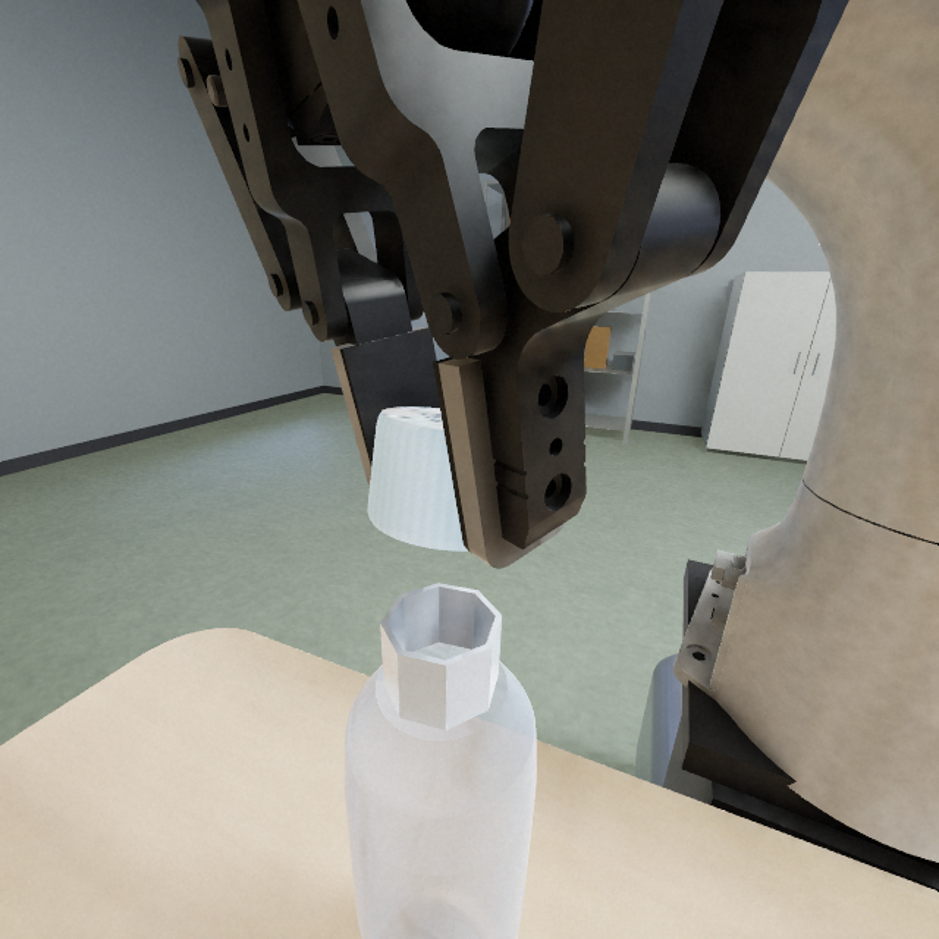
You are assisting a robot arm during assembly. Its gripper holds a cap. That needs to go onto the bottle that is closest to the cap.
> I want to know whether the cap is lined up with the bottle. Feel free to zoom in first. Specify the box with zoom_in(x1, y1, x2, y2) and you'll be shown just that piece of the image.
zoom_in(310, 400, 580, 670)
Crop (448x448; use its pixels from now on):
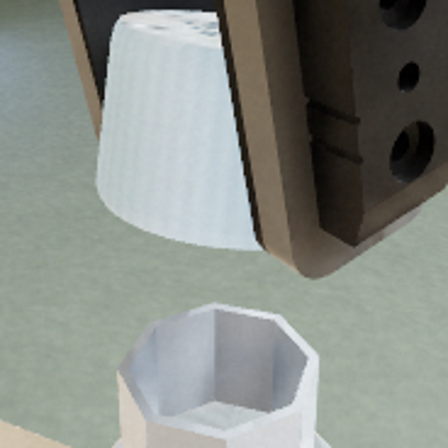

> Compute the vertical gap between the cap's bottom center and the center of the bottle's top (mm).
25.1 mm

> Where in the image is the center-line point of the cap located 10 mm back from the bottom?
[233, 123]

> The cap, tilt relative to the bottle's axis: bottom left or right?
Left

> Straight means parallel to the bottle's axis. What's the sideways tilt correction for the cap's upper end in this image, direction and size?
Left, 6°

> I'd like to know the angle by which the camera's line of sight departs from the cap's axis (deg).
69°

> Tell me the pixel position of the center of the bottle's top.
[219, 362]

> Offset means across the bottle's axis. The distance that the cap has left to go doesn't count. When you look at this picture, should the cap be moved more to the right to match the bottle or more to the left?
left

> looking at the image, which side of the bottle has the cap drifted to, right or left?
right

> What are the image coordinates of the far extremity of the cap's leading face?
[224, 156]

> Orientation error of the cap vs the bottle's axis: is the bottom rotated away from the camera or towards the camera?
Towards

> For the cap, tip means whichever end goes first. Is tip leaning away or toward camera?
toward

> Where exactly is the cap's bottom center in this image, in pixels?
[225, 195]

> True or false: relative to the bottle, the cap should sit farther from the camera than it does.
False

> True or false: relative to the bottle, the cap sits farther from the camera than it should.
True

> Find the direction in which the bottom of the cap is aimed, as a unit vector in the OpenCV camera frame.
[-0.12, 0.96, 0.25]

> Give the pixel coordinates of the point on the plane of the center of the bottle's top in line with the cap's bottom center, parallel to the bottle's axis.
[224, 350]
